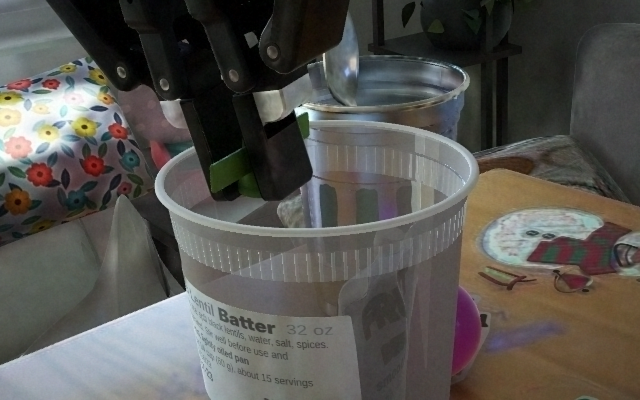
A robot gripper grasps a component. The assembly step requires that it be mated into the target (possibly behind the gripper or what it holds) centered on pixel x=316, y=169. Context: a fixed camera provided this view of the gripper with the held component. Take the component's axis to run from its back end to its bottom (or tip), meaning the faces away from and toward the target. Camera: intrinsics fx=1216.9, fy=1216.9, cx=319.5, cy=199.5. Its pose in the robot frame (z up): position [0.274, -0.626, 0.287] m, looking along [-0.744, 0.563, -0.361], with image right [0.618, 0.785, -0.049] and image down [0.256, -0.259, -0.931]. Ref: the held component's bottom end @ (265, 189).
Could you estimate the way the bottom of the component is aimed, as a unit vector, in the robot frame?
[0.01, -0.02, -1.00]
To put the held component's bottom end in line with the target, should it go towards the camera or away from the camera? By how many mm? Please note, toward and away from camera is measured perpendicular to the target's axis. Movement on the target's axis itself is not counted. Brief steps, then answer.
Bottom at (265, 189), target at (316, 169)
Gap along the axis ≈ 2.8 mm
Pushed straight in, it lands at (265, 197)
Its miss has a component of 24.8 px towards the camera
Scale that way ≈ 0.99 px/mm
Offset = 24.8 / 0.99 = 25.1 mm
Final answer: away, 25.1 mm
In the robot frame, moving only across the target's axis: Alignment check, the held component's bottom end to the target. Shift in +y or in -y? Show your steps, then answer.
Move right ≈ 18.3 mm, along [0.58, 0.81, 0.00]
Move away from the camera ≈ 25.2 mm, along [-0.81, 0.58, 0.00]
y: 18.3 × 0.81 + 25.2 × 0.58 = 29.4 mm
Final answer: +y
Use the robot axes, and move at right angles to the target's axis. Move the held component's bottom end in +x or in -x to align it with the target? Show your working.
Move right ≈ 18.3 mm, along [0.58, 0.81, 0.00]
Move away from the camera ≈ 25.2 mm, along [-0.81, 0.58, 0.00]
x: 18.3 × 0.58 + 25.2 × -0.81 = -9.8 mm
Final answer: -x
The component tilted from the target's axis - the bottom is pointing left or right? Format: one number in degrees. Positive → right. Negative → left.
-1
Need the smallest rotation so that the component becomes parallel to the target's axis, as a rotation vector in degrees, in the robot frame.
[1, 1, 0]
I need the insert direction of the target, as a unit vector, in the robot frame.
[0.00, 0.00, -1.00]
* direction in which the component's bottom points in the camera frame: [0.04, 0.94, 0.34]
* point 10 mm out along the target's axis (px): (314, 143)
